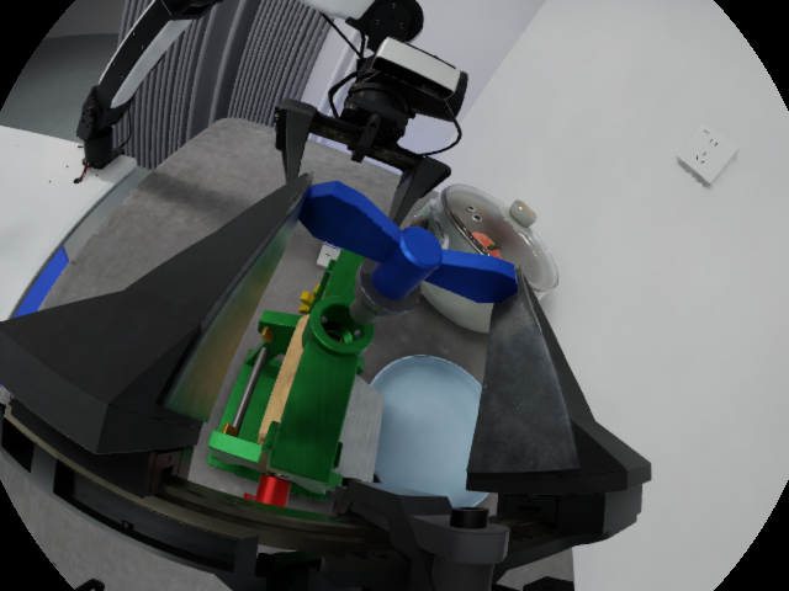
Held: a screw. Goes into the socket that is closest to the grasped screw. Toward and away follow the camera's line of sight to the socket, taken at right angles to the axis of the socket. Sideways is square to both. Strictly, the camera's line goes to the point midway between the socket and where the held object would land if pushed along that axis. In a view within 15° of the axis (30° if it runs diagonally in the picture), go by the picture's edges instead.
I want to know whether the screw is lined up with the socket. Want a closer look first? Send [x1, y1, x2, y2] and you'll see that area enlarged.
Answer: [270, 220, 430, 380]
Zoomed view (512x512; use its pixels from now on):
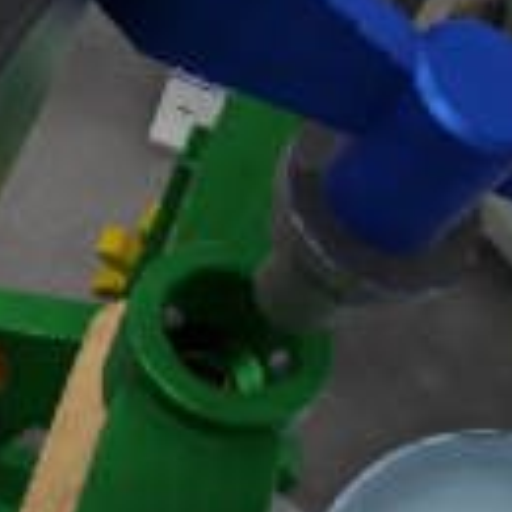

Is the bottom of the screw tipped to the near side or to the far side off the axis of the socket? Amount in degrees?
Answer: 11° to the far side

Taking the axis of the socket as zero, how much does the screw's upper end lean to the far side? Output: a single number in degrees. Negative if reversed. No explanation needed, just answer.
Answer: -11

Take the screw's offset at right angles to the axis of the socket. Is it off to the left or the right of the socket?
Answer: right

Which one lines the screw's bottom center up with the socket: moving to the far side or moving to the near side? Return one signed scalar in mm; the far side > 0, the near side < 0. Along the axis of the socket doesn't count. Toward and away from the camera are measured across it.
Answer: -3.5

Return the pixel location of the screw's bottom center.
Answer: (293, 297)

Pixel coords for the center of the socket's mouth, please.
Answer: (234, 326)

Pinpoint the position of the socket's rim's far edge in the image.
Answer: (264, 280)

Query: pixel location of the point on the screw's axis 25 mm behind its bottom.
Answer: (368, 213)

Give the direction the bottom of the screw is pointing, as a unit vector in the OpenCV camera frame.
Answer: [-0.43, 0.43, 0.79]

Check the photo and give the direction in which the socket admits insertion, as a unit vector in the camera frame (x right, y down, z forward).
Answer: [-0.44, 0.59, 0.67]

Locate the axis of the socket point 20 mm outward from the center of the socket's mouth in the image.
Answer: (286, 240)

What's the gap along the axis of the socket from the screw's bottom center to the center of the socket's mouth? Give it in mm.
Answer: 7.7 mm

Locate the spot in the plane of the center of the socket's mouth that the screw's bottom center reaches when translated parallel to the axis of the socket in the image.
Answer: (273, 327)

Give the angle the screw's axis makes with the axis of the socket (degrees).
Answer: 12
